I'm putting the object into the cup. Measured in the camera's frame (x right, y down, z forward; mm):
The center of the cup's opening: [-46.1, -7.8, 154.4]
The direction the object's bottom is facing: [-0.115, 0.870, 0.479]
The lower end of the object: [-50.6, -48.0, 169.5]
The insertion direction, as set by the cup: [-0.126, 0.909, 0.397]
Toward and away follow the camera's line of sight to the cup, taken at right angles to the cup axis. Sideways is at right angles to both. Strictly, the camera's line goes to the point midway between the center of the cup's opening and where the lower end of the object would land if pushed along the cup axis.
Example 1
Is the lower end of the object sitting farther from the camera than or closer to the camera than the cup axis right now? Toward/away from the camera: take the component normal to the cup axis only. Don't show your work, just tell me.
Farther
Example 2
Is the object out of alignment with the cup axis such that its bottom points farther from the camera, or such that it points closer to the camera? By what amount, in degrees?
Farther, 5°
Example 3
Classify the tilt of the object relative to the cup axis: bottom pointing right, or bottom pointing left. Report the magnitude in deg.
Right, 2°
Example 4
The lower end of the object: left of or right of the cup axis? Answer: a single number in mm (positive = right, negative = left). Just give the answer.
0
